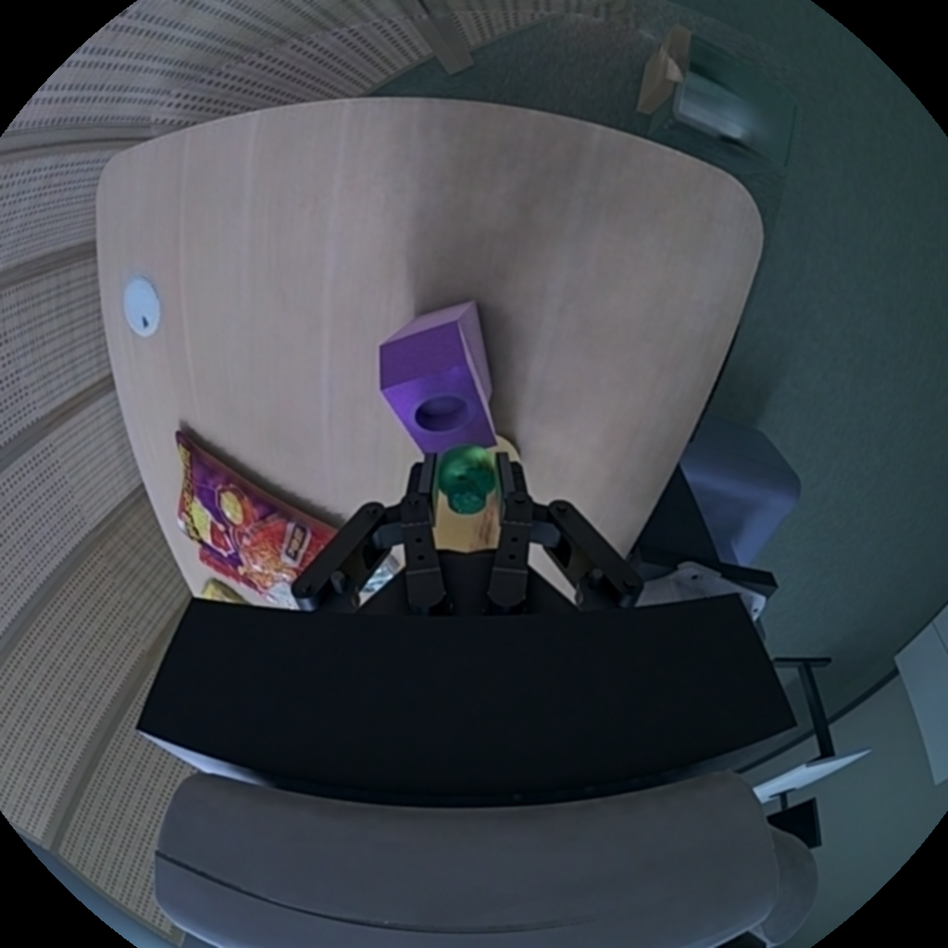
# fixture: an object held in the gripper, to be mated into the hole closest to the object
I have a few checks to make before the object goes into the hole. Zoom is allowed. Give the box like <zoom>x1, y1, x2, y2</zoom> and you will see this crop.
<zoom>370, 370, 550, 550</zoom>
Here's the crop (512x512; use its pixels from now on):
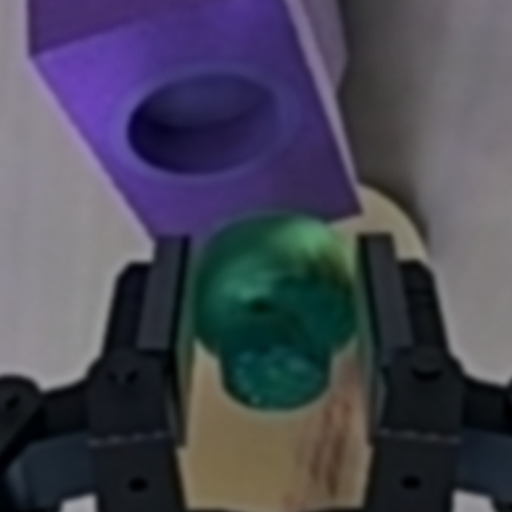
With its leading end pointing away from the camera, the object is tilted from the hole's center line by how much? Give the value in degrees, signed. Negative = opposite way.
11
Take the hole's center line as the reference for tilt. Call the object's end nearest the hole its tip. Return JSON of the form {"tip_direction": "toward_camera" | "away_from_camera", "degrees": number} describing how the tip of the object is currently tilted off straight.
{"tip_direction": "away_from_camera", "degrees": 11}
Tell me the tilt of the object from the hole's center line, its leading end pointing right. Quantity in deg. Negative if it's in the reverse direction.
7
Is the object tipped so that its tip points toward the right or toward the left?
Its tip points toward the right.
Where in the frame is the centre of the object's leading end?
(274, 265)
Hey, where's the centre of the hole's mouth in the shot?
(205, 126)
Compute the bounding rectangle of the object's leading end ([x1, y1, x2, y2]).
[194, 209, 354, 316]
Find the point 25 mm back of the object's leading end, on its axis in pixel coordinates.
(276, 366)
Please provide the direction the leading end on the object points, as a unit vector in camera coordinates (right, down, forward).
[-0.03, -0.76, 0.65]
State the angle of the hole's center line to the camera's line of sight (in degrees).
51 degrees
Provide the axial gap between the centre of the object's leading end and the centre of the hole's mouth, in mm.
37 mm
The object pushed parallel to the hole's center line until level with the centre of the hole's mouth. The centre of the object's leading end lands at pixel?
(247, 121)
